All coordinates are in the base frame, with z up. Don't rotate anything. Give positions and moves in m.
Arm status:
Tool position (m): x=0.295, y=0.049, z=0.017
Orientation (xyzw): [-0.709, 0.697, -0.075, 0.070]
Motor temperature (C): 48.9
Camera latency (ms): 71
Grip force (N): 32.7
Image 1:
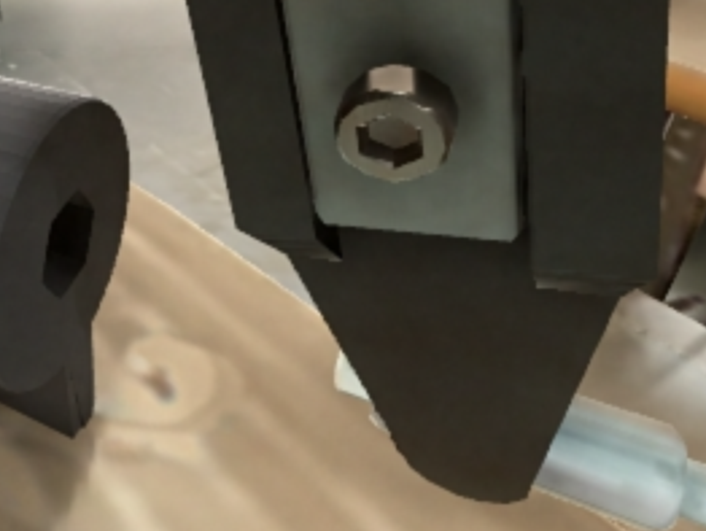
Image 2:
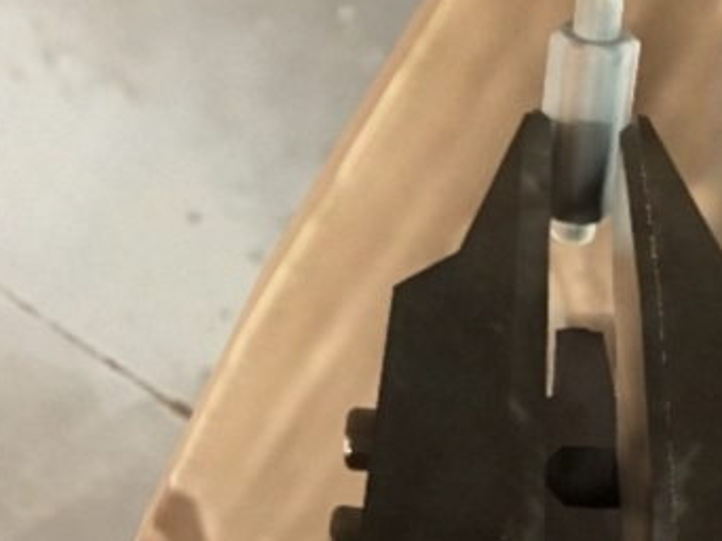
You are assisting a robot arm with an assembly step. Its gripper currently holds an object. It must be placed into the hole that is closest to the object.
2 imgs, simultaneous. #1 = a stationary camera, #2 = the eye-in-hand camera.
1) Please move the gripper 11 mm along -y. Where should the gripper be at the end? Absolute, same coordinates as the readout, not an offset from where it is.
x=0.295, y=0.038, z=0.017
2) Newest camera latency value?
71 ms
